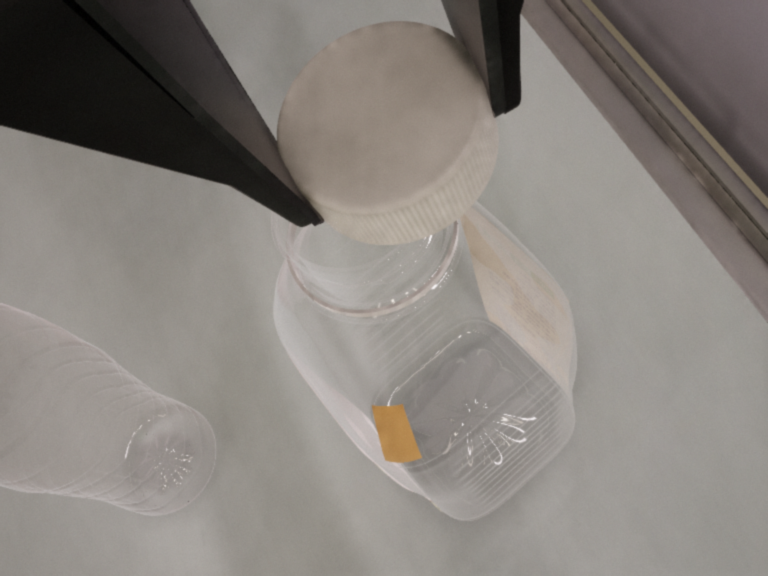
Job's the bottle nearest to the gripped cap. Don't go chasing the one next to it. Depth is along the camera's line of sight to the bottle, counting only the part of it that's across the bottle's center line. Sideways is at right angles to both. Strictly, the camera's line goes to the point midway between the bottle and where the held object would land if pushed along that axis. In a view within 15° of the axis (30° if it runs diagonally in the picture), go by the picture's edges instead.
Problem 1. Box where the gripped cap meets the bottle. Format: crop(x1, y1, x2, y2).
crop(200, 0, 630, 430)
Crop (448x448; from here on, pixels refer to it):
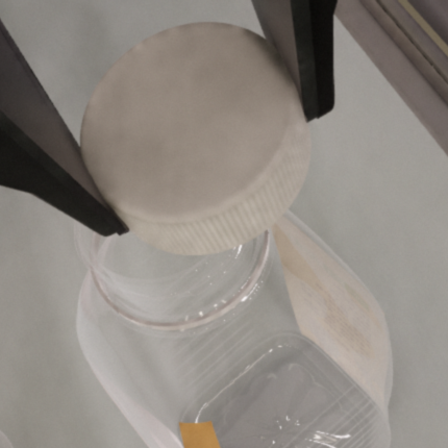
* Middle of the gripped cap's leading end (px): x=205, y=157
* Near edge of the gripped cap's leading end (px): x=248, y=242
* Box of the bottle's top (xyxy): [74, 132, 244, 285]
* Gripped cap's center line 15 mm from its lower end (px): x=183, y=117
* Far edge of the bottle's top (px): x=129, y=142
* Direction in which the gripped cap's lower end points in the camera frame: [0.29, 0.30, 0.91]
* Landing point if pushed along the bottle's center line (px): x=210, y=171
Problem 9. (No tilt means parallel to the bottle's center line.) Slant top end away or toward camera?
away
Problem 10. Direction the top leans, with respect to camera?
Toward the camera.
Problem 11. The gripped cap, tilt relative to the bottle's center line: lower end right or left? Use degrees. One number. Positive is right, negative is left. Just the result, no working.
+4
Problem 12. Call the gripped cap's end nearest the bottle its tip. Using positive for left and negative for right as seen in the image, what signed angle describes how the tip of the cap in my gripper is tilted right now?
-4°
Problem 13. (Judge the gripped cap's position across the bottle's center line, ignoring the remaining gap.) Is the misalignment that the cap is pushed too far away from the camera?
Yes
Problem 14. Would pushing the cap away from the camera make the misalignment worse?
Yes
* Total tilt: 6 degrees
